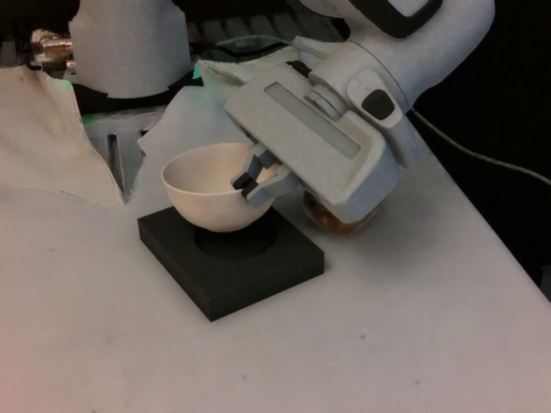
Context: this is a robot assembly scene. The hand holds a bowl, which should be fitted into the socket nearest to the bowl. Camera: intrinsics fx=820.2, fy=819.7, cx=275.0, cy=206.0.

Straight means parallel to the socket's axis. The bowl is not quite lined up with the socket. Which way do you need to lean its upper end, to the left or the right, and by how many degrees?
To the right, 3°
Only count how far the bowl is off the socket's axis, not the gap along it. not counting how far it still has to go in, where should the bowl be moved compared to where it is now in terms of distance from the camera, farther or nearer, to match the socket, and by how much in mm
nearer, 12 mm
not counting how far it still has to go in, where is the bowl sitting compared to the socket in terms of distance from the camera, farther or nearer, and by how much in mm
farther, 12 mm
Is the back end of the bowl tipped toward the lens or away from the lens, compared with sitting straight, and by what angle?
Away from the lens, 7°
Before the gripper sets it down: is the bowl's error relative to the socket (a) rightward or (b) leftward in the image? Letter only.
b
